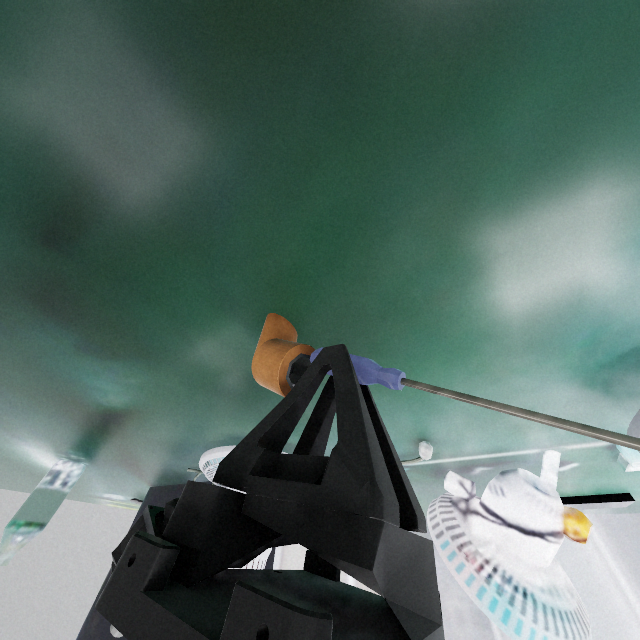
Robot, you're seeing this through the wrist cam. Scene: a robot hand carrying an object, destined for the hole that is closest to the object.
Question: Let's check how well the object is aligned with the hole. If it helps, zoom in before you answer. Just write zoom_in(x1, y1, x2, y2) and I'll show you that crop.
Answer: zoom_in(260, 300, 380, 420)
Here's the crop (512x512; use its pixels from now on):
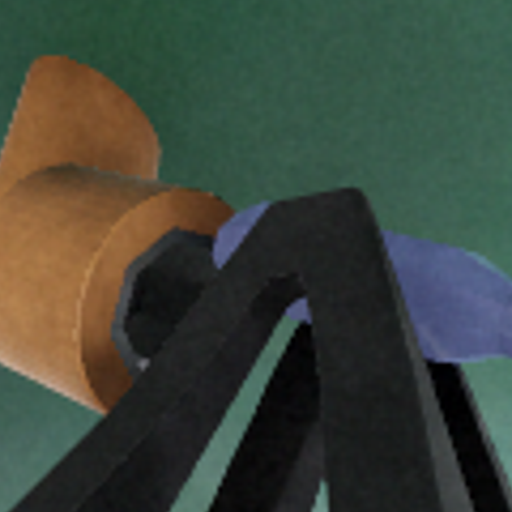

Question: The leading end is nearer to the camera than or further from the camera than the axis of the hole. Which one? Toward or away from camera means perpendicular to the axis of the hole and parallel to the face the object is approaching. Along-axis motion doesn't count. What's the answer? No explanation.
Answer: further

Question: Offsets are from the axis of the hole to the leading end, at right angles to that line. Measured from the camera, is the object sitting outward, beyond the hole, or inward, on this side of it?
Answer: Outward

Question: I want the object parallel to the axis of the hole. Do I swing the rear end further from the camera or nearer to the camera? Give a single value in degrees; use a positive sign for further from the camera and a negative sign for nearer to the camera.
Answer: -1

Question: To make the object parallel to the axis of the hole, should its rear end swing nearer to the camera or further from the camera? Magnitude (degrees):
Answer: nearer, 1°
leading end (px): (236, 246)
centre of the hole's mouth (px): (177, 308)
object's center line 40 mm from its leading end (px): (464, 308)
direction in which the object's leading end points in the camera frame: [-0.72, -0.07, 0.69]
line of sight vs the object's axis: 47°
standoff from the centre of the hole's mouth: 2.0 mm
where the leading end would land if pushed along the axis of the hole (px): (227, 244)
